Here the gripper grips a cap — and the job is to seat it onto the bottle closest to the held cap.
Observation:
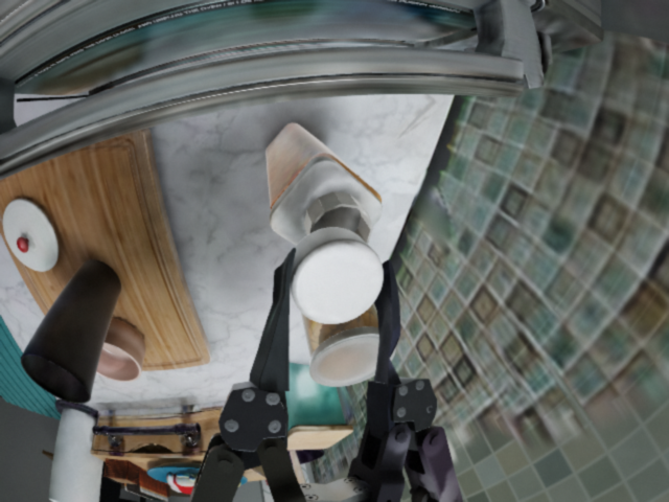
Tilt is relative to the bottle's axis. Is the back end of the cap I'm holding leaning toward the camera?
Yes.
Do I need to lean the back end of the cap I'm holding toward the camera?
No.
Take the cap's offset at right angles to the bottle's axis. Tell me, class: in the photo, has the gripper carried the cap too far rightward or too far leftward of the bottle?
It has carried it too far leftward.
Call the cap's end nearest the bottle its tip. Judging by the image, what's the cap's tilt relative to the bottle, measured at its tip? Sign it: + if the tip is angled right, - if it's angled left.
-5.1°
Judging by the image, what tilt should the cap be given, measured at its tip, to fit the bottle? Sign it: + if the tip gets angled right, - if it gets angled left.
5.1°
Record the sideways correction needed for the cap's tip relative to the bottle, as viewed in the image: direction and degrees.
Right, 5.1°
